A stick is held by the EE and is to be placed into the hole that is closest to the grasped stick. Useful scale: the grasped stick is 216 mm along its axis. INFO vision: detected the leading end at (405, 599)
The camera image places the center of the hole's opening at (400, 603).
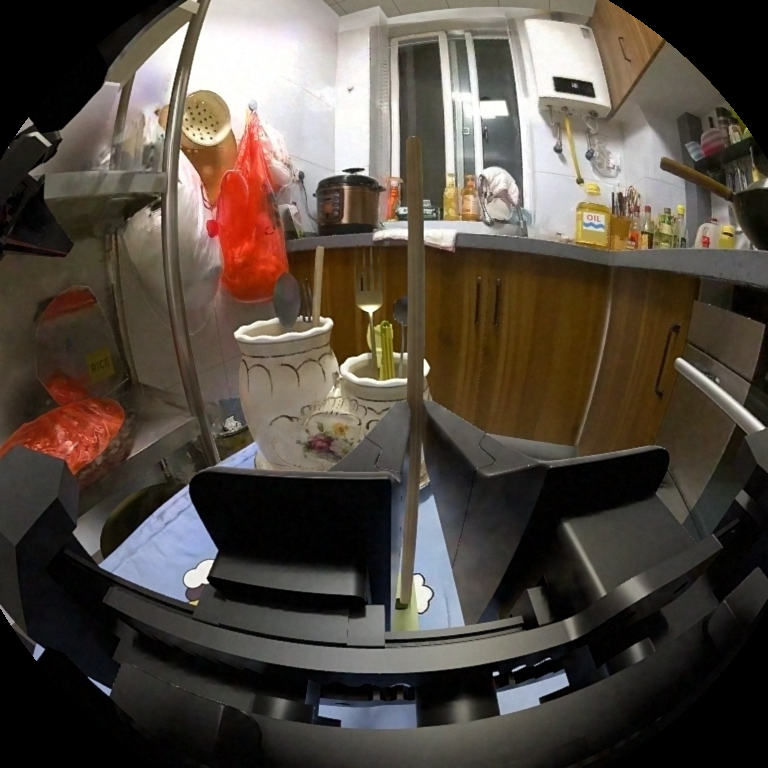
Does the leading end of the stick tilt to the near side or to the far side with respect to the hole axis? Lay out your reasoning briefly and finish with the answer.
If it were straight, the stick would be seen about 27° from end-on
It's seen about 30° from end-on
Its back end leans 30 - 27 = 3° to the far side, so its leading end points to the near side
Final answer: near side
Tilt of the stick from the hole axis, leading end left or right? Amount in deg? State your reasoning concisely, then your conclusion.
Leading end at (405, 599)
50 mm back along its center line: (408, 549)
If it were straight, that would be at (408, 554)
The difference has a component of 0.0 px left
At about 2.12 px/mm, that's 0.0 / 2.12 = 0.0 mm
Its back end leans asin(0.0 / 50) = 0° that way
Final answer: 0 degrees
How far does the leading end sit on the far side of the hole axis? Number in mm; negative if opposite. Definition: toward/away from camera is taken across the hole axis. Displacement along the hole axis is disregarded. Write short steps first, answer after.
Leading end at (405, 599), hole at (400, 603)
Gap along the axis ≈ 1.9 mm
Pushed straight in, it lands at (405, 601)
Its miss has a component of 2.7 px to the far side
Scale that way ≈ 1.41 px/mm
Offset = 2.7 / 1.41 = 1.9 mm
Final answer: +1.9
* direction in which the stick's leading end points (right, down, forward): [0.01, 0.94, 0.33]
